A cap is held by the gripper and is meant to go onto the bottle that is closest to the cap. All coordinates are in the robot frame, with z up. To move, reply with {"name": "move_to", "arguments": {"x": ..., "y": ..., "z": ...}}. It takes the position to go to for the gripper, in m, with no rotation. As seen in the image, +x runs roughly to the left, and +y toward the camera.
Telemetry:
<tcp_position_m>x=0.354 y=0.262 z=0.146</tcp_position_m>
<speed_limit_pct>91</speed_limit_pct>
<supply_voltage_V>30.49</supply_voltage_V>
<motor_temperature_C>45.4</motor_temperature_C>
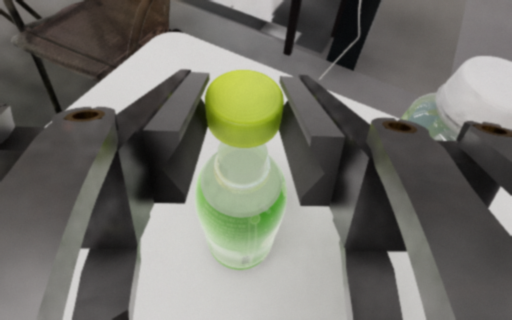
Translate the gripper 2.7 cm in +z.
{"name": "move_to", "arguments": {"x": 0.354, "y": 0.262, "z": 0.173}}
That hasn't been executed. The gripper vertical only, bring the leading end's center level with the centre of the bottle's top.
{"name": "move_to", "arguments": {"x": 0.354, "y": 0.262, "z": 0.116}}
